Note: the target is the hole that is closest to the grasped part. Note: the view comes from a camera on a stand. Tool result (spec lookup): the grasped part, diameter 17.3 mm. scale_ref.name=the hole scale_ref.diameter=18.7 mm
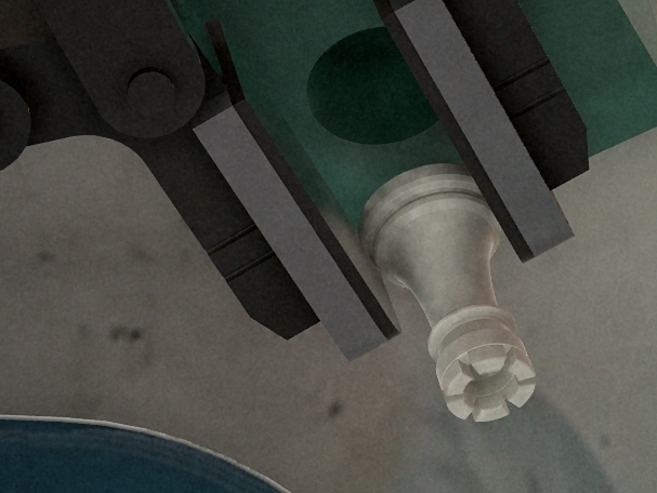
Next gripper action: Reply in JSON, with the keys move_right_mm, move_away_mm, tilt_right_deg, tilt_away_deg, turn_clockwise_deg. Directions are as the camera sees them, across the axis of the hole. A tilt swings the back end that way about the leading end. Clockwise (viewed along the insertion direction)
{"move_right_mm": -2.3, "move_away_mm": -1.9, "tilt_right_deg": -6, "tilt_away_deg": -4, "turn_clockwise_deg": 0}

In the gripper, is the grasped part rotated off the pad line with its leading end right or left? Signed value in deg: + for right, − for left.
4

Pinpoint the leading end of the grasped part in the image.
(427, 213)

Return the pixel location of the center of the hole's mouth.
(382, 86)

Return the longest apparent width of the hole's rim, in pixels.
152 px

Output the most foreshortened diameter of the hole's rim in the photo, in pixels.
116 px

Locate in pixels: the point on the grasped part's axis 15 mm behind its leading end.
(459, 303)

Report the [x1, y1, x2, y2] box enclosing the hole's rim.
[306, 26, 457, 144]

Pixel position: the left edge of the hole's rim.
(307, 101)

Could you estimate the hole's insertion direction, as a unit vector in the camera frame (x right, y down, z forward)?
[-0.10, -0.65, 0.75]

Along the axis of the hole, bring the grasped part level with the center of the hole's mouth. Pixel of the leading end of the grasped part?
(402, 94)
